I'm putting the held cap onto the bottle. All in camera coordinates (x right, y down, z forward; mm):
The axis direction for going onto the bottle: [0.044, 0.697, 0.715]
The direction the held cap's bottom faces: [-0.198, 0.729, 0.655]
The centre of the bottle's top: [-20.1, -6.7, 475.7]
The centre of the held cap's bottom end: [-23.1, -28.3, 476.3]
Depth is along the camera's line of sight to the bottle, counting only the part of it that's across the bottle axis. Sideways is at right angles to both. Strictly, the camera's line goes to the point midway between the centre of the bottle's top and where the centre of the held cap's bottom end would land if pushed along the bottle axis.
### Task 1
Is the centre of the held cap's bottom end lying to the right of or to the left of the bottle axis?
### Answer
left
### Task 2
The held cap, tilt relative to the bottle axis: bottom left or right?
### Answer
left
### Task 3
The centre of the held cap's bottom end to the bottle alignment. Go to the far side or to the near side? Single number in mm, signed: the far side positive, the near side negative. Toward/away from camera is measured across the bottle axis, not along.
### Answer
-16.0
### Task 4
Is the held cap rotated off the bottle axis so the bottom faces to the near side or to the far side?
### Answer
near side
